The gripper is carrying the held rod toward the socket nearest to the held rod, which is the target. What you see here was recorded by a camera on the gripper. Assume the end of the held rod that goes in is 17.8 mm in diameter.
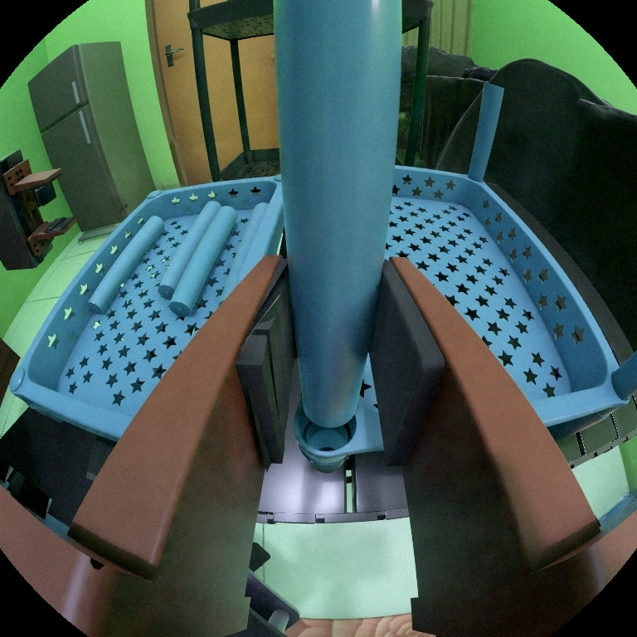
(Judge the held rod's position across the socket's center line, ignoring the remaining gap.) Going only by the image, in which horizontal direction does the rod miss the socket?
Rightward
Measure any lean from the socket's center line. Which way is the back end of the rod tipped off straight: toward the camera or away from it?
The back end is tipped away from the camera.
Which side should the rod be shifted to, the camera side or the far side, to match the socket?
The camera side, 5.1 mm.
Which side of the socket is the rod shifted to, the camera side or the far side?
The far side, 5.1 mm.
